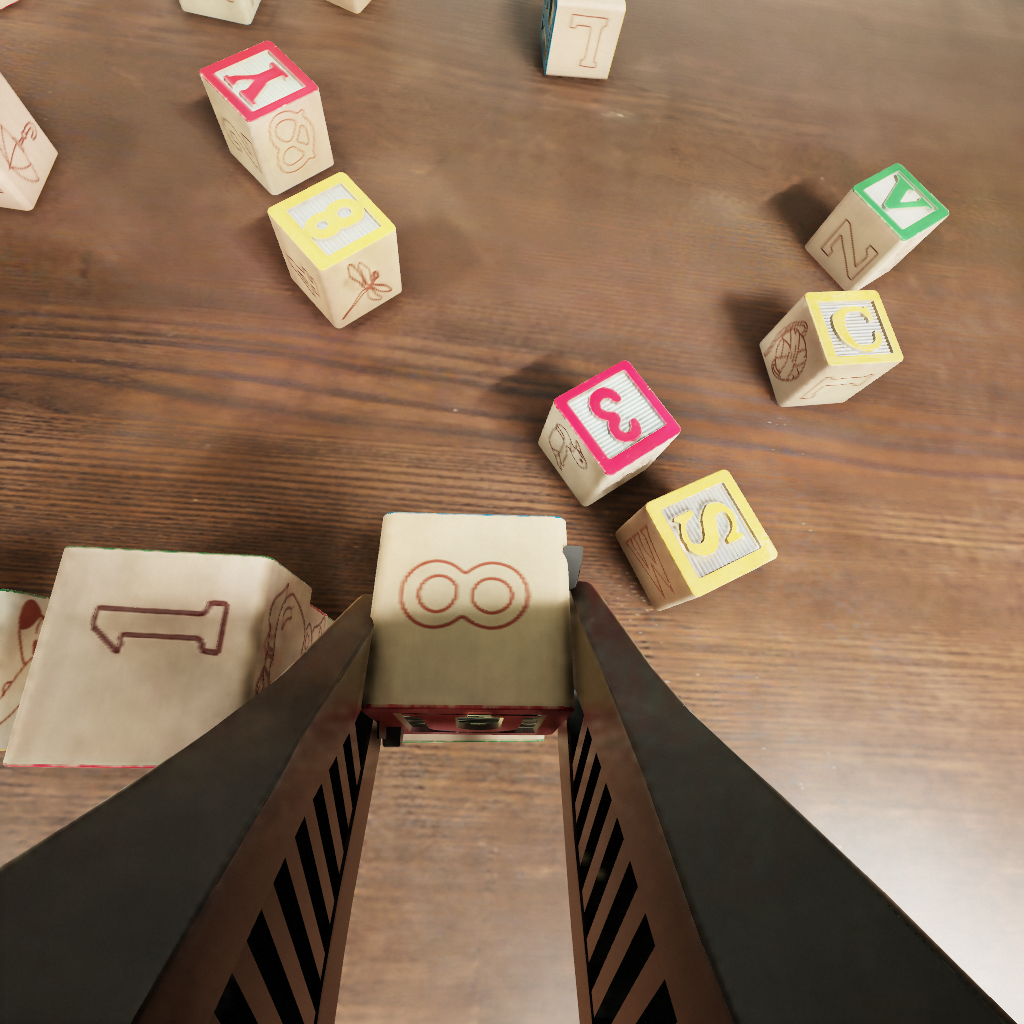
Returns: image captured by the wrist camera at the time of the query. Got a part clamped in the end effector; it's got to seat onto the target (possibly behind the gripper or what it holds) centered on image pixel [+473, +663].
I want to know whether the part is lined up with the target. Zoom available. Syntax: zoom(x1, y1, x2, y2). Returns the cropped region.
zoom(320, 500, 660, 840)
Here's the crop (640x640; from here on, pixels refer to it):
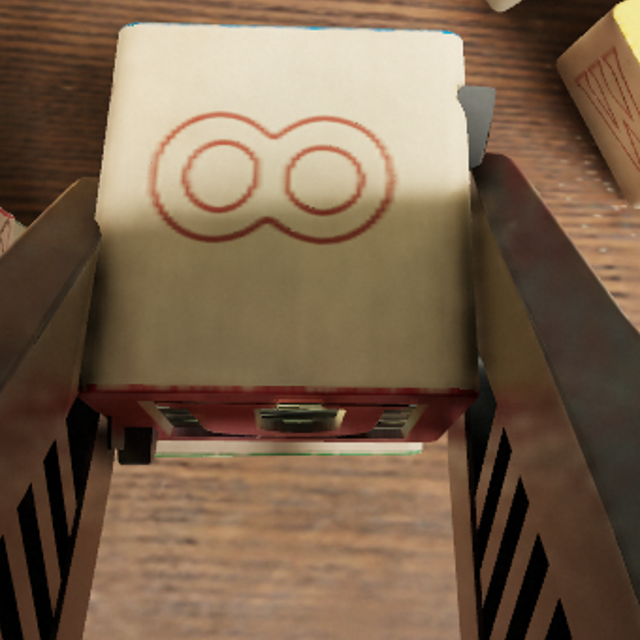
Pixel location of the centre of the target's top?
(289, 307)
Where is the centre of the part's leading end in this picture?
(289, 287)
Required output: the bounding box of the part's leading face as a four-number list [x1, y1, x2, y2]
[130, 148, 436, 443]
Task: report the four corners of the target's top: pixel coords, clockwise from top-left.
(160, 165), (419, 170), (424, 456), (142, 459)
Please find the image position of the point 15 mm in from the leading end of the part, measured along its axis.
(287, 245)
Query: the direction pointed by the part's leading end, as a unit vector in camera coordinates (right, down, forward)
[-0.05, 0.47, 0.88]
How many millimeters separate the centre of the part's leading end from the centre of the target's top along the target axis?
Unclear from nearly end-on: about 2 to 15 mm. A look from the side would settle it.
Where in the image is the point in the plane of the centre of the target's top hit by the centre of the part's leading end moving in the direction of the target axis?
(286, 290)
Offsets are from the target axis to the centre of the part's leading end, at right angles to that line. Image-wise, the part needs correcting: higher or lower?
Lower
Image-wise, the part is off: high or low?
High
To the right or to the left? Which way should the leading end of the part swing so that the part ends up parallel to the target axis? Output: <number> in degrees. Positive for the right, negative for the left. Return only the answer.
-4.0
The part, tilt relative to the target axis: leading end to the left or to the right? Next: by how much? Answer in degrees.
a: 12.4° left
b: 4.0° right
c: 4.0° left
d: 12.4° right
b
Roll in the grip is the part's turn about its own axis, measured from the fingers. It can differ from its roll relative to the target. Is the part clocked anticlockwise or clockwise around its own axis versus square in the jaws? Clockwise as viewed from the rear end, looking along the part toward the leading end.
clockwise
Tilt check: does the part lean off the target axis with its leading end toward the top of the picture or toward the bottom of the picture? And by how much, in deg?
10.5° down
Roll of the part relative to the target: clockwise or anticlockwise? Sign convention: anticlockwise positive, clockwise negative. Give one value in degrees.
-1.0
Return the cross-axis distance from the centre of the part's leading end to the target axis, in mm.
1.7
